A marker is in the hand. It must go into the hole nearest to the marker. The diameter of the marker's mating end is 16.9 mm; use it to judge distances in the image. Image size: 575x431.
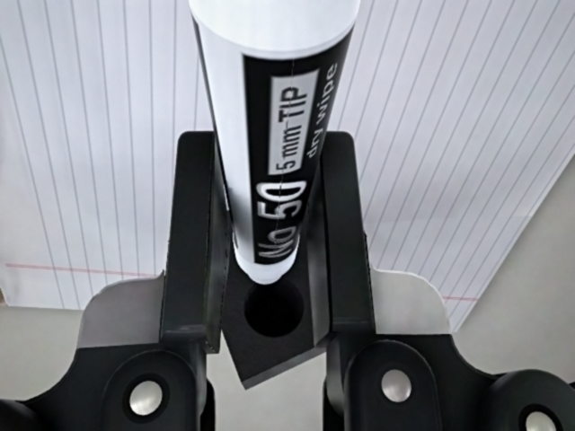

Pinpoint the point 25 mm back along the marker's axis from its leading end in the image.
x=266, y=232
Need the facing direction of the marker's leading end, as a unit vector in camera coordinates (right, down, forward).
[-0.06, 0.44, 0.90]
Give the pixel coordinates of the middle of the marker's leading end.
x=265, y=265
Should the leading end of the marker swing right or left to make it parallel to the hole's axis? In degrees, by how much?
0°
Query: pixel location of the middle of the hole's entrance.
x=274, y=306
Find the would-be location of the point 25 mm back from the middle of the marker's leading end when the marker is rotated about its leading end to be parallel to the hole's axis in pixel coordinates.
x=266, y=231
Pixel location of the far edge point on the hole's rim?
x=275, y=277
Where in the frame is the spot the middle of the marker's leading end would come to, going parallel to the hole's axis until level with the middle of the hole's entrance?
x=264, y=274
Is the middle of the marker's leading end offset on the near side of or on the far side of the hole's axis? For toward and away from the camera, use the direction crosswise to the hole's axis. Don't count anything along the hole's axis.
Far side
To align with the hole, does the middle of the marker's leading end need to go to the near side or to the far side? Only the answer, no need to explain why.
Near side
